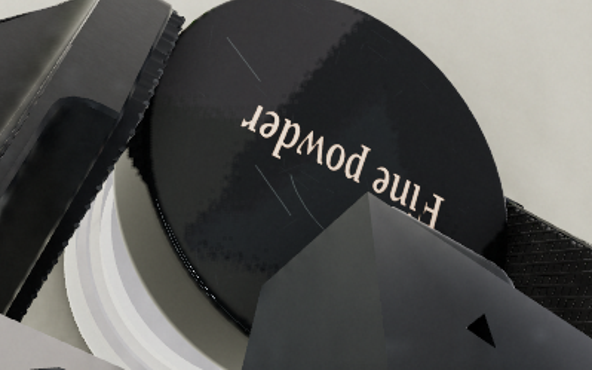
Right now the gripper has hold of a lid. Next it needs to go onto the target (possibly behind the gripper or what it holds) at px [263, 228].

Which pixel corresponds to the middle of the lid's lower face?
[301, 201]
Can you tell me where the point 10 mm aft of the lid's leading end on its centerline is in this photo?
[339, 171]
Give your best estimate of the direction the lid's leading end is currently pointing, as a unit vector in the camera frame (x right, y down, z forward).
[-0.50, 0.43, 0.75]
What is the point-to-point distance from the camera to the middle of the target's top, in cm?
13.4 cm
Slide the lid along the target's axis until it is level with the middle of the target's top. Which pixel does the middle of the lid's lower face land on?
[262, 231]
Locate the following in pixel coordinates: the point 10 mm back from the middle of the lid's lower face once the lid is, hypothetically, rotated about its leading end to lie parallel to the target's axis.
[330, 179]
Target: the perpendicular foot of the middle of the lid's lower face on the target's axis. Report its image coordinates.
[301, 198]
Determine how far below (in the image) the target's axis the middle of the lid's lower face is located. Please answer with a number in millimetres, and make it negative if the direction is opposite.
0.4
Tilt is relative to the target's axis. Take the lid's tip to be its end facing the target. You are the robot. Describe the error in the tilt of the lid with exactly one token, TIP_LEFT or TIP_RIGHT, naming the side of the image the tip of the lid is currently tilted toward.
TIP_LEFT
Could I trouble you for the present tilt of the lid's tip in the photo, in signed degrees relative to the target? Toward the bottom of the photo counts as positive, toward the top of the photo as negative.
+6.8°
